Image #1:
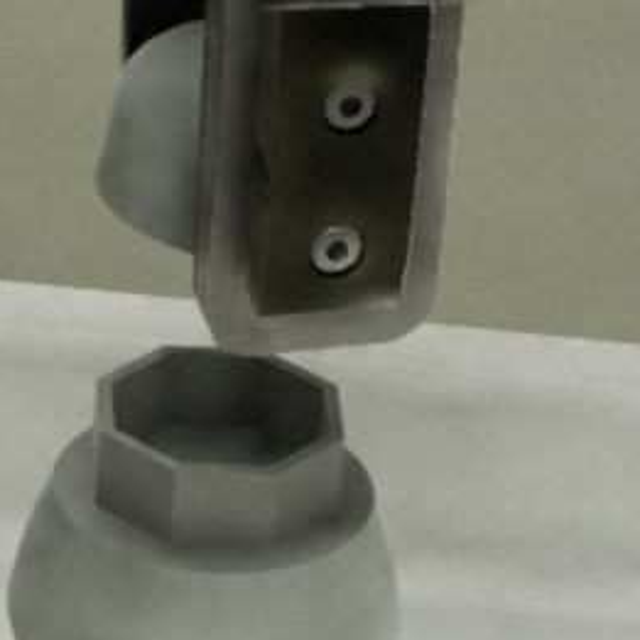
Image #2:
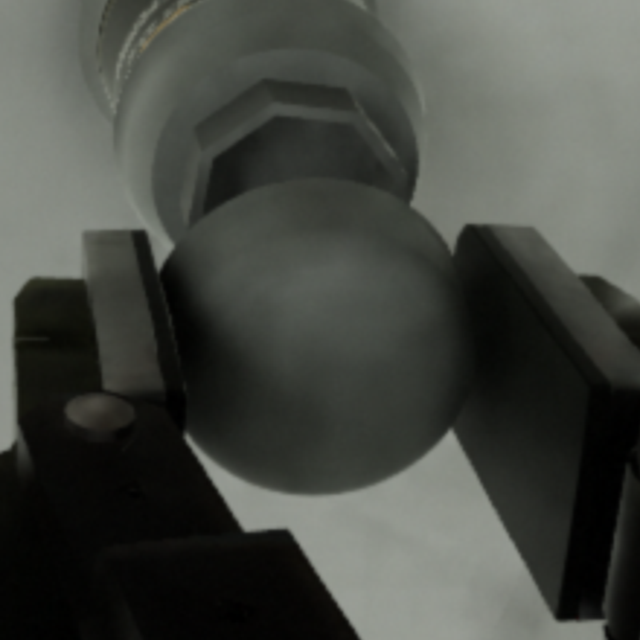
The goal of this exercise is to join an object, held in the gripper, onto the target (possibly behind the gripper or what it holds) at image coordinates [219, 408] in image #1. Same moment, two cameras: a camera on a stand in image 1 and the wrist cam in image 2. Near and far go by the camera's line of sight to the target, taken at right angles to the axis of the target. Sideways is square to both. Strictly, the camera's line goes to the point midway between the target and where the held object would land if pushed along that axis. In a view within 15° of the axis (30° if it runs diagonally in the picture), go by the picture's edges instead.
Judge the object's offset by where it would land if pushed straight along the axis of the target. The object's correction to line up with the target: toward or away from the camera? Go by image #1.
Away
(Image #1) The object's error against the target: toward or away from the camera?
Toward
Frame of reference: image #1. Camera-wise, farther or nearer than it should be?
Nearer
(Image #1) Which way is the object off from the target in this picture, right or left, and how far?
Right, 2 mm
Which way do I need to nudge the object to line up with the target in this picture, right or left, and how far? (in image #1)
Left, 2 mm
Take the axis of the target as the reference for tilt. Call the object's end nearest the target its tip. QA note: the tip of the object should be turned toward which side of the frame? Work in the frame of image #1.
Right
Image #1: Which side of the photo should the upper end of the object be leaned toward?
The left.
